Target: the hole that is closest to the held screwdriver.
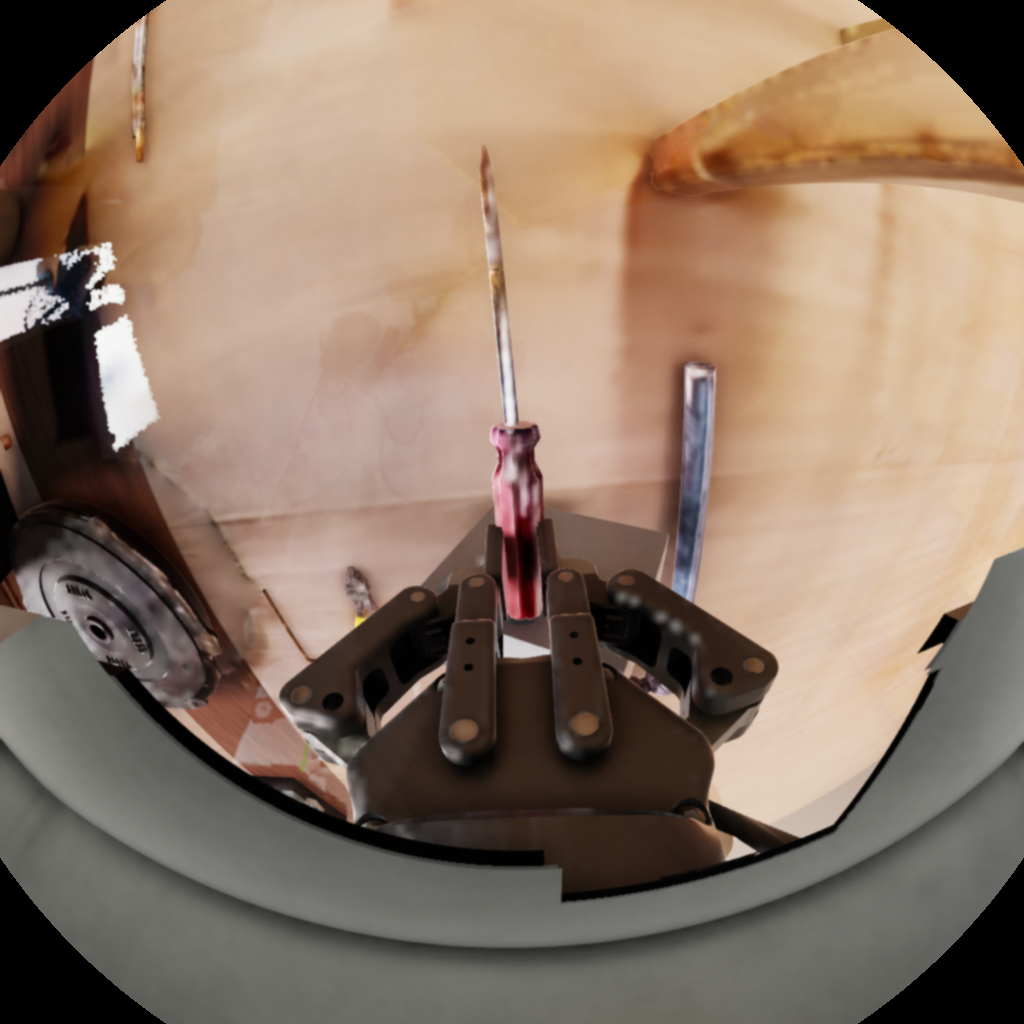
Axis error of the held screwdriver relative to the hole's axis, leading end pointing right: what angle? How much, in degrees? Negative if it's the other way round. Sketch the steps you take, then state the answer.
Leading end at (524, 610)
50 mm back along its center line: (518, 509)
If it were straight, that would be at (517, 521)
The difference has a component of 1.6 px right
At about 2.58 px/mm, that's 1.6 / 2.58 = 0.6 mm
Its back end leans asin(0.6 / 50) = 1° that way, so its leading end points left
=> -1
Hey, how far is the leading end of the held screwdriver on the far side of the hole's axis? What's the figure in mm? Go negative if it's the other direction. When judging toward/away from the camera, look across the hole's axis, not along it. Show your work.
Leading end at (524, 610), hole at (520, 607)
Gap along the axis ≈ 3.0 mm
Pushed straight in, it lands at (525, 615)
Its miss has a component of 8.5 px toward the camera
Scale that way ≈ 1.59 px/mm
Offset = 8.5 / 1.59 = 5.3 mm
=> -5.3
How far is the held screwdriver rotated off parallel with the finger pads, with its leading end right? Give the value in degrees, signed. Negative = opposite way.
-1
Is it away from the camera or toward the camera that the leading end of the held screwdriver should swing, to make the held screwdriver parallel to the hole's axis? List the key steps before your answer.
Leading end at (524, 610)
50 mm back along its center line: (518, 509)
If it were straight, that would be at (517, 521)
The difference has a component of 14.0 px away from the camera
At about 1.47 px/mm, that's 14.0 / 1.47 = 9.5 mm
Its back end leans asin(9.5 / 50) = 11° that way, so its leading end points toward the camera
=> away
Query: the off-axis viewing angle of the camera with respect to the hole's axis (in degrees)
43
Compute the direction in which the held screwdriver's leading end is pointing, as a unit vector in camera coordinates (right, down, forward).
[0.07, 0.92, 0.39]
